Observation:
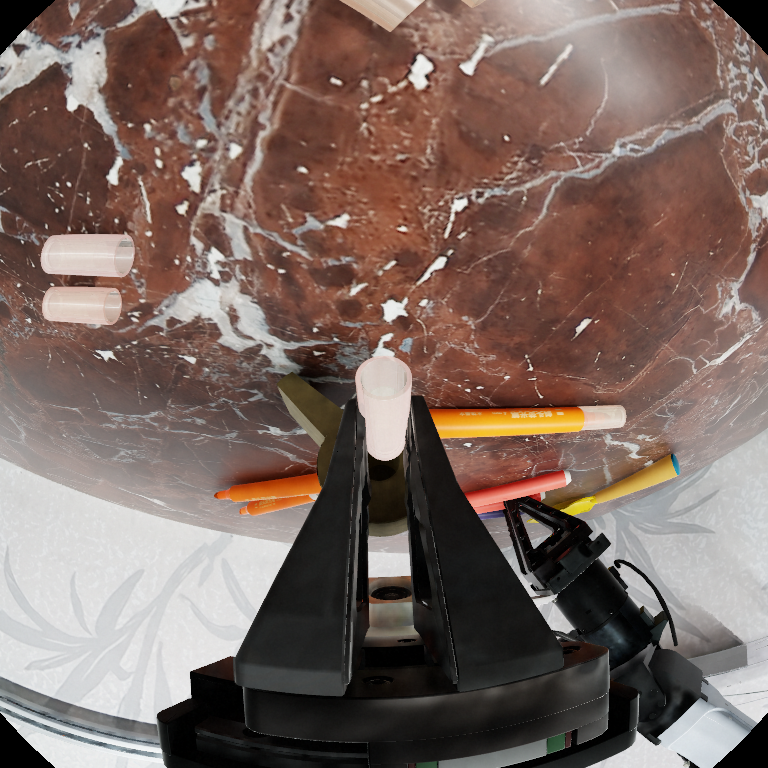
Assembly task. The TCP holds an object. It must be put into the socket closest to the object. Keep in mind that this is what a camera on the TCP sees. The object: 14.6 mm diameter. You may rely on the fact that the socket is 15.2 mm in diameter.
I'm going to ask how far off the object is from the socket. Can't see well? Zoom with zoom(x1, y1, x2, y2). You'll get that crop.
zoom(270, 340, 430, 500)
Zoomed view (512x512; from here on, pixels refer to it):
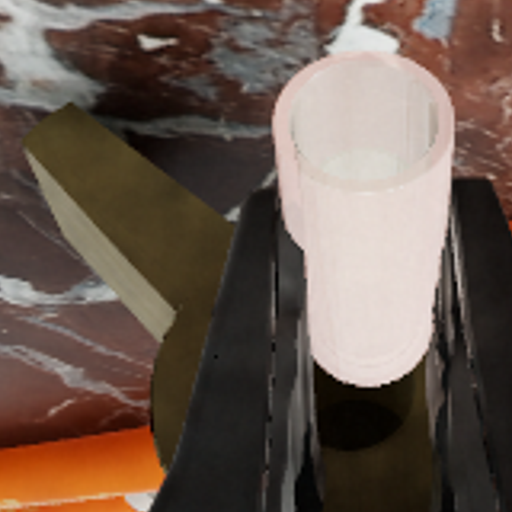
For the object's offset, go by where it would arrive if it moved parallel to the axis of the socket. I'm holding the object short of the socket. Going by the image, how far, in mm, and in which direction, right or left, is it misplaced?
2.5 mm, right
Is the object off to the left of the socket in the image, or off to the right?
It's off to the right.
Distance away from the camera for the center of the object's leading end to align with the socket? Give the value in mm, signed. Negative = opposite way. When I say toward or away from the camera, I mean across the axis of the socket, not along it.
-1.5
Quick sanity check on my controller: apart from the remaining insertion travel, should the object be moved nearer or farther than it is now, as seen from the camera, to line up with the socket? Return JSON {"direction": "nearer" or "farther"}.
{"direction": "nearer"}
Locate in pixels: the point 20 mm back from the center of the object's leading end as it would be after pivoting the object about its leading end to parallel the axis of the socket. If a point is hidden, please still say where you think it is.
[363, 225]
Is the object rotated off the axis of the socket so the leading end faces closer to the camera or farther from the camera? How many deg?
0°
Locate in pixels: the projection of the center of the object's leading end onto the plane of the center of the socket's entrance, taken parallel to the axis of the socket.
[370, 375]
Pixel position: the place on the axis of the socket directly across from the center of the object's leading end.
[344, 338]
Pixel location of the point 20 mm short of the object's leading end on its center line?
[365, 224]
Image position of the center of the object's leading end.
[367, 324]
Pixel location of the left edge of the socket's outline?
[282, 392]
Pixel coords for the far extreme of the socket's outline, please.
[345, 328]
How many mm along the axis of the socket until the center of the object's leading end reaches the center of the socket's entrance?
13.3 mm
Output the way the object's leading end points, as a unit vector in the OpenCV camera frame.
[0.01, 0.59, 0.81]
